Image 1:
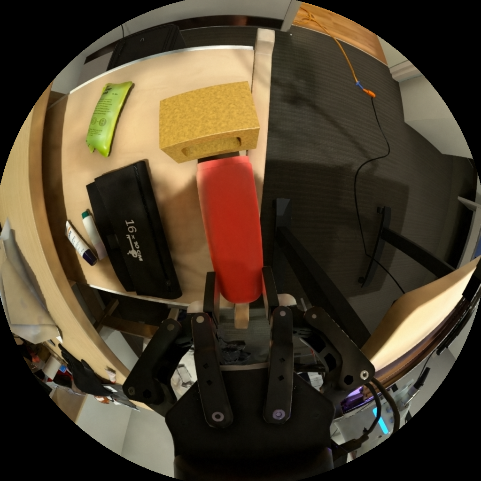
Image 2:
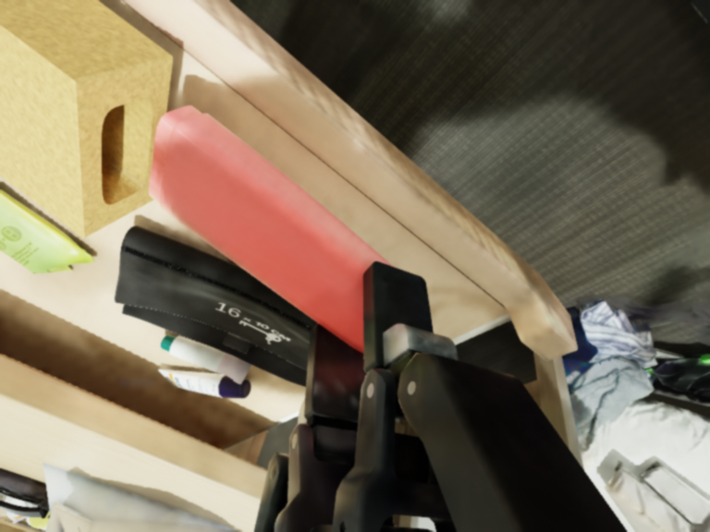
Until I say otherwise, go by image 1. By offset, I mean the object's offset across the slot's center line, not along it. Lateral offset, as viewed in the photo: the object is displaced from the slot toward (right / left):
Right
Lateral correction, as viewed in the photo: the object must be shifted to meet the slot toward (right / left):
Left
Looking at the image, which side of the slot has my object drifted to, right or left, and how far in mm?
Right, 7.0 mm
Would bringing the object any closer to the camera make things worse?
No
